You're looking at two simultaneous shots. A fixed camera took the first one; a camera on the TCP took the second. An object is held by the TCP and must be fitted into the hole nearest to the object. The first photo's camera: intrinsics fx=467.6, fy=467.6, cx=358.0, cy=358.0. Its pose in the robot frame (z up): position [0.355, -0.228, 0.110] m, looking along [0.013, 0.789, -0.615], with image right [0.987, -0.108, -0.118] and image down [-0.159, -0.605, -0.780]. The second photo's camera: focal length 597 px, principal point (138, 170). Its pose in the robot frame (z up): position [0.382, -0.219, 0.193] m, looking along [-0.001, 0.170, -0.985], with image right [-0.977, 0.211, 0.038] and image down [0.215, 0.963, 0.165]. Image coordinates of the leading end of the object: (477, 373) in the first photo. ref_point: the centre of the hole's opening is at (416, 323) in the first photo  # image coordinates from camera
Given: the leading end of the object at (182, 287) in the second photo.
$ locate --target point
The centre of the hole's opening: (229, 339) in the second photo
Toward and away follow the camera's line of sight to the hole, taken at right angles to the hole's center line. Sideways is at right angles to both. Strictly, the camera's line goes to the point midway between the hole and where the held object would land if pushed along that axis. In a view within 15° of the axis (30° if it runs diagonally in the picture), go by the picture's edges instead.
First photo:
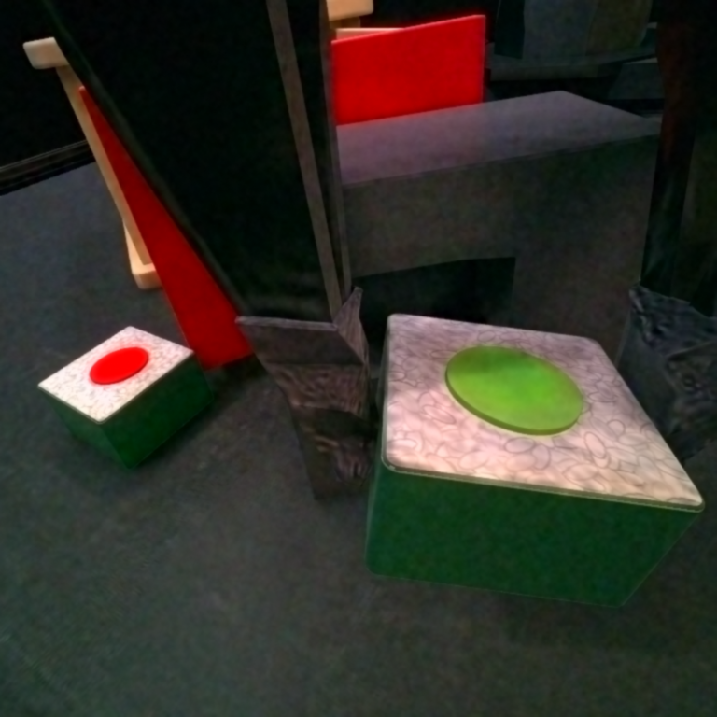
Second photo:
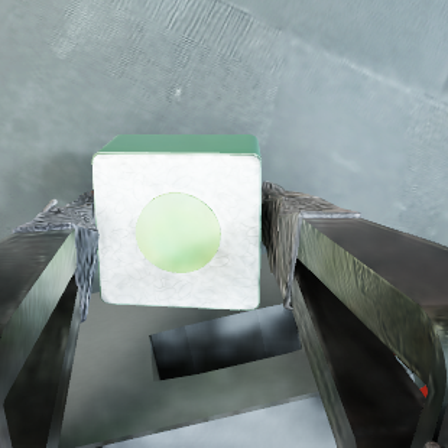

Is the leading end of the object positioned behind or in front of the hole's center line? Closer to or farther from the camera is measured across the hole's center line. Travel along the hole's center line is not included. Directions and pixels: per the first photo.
Behind
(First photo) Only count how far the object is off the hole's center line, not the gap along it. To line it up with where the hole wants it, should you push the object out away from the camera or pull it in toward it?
Pull in
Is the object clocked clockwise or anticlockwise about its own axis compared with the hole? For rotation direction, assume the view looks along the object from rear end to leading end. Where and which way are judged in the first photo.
Clockwise
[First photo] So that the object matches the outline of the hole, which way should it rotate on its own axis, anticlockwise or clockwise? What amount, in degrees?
13.1 deg anticlockwise
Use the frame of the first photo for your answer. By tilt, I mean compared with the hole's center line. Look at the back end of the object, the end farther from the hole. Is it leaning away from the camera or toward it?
Toward it
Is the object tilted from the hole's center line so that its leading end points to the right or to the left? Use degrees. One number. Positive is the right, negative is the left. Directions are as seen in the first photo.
8.2
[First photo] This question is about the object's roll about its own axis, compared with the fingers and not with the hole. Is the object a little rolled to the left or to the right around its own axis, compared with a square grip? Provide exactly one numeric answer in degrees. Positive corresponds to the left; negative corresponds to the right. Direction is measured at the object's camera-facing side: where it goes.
-9.7
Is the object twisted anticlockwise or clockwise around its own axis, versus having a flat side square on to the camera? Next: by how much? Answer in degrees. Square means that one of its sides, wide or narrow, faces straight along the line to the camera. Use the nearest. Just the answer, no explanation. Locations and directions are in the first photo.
24.9 deg clockwise
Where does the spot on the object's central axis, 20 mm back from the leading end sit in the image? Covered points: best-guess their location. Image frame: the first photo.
(496, 448)
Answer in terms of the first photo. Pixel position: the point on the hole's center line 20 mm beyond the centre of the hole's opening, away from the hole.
(441, 385)
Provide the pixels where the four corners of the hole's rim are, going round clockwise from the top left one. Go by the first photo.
(309, 284), (516, 250), (506, 356), (330, 385)
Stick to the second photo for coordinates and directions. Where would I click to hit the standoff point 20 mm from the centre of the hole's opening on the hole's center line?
(213, 264)
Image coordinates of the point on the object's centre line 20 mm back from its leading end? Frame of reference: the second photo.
(180, 211)
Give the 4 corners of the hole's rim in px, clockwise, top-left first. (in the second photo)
(147, 334), (293, 300), (327, 344), (154, 384)
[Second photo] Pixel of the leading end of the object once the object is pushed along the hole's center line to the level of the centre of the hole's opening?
(194, 340)
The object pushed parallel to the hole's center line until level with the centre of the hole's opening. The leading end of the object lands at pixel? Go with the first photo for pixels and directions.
(456, 330)
